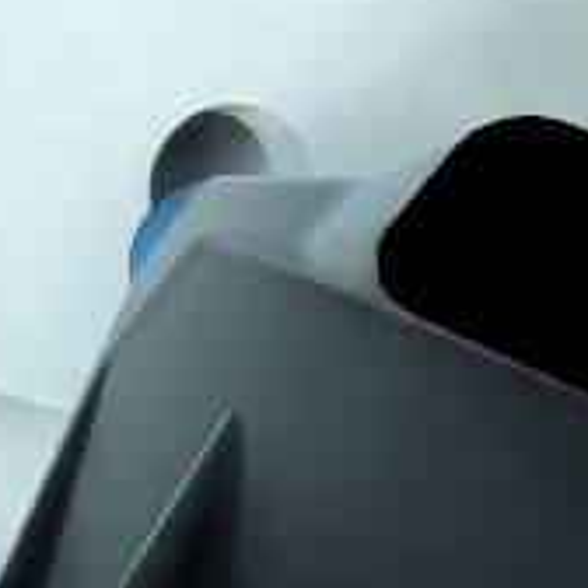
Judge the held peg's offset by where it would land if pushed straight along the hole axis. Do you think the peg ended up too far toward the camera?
Yes
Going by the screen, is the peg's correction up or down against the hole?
The correction is up on the screen.
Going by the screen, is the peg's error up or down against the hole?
The error is down on the screen.
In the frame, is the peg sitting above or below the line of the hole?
Below
